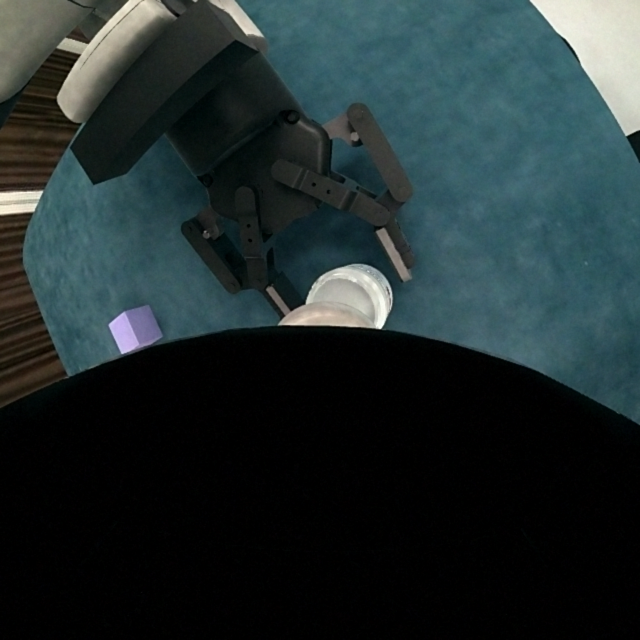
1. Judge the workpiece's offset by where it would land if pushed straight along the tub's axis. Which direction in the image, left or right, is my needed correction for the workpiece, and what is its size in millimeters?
Left, 4.7 mm

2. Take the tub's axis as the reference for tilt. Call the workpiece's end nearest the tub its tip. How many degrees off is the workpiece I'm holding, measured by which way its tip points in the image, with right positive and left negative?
-19°

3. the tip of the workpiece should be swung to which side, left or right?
right

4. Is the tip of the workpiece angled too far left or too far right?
Too far left

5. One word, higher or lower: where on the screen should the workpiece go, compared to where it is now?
higher

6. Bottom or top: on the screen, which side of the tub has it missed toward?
bottom

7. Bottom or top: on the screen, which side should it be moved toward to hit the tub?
top

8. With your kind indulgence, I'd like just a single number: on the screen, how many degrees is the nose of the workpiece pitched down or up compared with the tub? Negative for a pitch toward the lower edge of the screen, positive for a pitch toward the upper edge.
+3°

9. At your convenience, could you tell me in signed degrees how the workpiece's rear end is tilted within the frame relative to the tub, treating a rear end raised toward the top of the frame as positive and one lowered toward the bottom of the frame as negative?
-3°

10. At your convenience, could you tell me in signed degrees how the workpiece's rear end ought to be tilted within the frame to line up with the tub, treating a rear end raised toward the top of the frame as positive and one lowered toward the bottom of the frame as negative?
+3°
